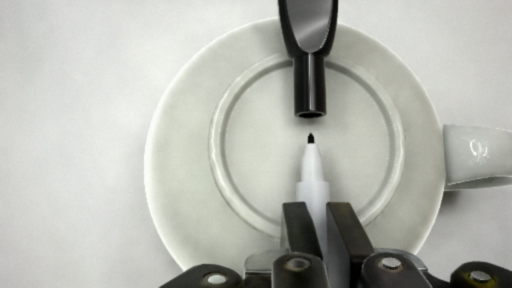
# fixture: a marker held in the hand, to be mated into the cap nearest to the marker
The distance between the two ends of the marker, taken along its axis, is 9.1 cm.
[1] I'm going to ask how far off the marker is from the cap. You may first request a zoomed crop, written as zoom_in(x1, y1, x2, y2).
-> zoom_in(220, 70, 360, 210)
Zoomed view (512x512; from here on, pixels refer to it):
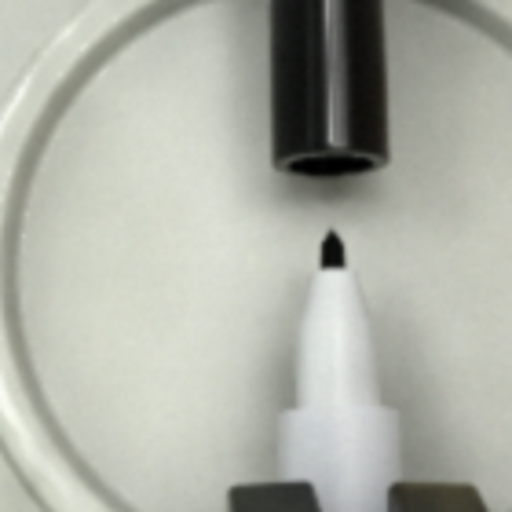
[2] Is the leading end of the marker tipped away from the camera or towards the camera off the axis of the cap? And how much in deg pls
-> Away, 1 degree
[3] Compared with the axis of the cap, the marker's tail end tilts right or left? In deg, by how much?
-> 0 degrees
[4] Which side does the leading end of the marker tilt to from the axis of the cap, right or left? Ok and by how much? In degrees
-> 0 degrees
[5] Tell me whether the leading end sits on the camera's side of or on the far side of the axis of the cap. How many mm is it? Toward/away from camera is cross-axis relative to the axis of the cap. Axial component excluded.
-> Far side, 1.8 mm
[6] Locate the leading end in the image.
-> (331, 227)
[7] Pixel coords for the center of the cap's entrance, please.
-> (330, 164)
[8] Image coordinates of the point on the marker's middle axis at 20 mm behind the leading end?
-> (339, 461)
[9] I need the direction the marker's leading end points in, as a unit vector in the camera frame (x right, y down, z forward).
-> [-0.01, -0.98, 0.20]
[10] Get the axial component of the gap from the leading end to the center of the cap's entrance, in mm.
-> 5.1 mm
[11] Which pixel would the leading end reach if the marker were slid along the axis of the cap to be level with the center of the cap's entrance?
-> (330, 169)
